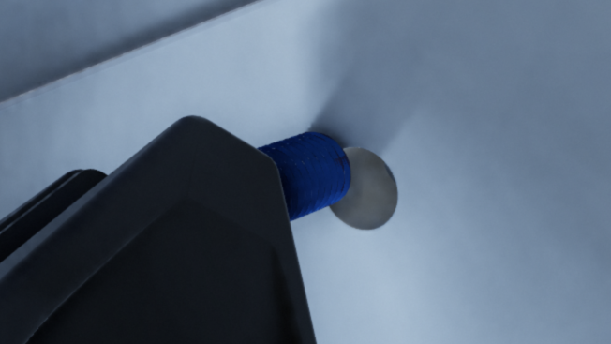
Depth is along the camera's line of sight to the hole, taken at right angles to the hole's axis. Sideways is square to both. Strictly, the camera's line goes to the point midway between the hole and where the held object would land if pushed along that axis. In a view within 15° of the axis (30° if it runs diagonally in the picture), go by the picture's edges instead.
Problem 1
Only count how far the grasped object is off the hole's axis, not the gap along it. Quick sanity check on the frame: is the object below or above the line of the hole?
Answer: Above
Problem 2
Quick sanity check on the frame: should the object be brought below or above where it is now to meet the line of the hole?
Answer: Below
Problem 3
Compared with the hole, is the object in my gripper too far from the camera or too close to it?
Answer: It's too far from the camera.
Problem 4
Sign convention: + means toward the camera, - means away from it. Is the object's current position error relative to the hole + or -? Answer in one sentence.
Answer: The error is -.
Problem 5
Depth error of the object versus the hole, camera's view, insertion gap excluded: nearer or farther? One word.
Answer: farther
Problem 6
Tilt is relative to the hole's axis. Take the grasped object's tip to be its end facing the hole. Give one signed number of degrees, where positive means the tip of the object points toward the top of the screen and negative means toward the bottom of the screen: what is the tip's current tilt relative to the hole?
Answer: -3
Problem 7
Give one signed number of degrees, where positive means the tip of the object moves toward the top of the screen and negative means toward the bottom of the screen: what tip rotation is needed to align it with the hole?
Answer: 3
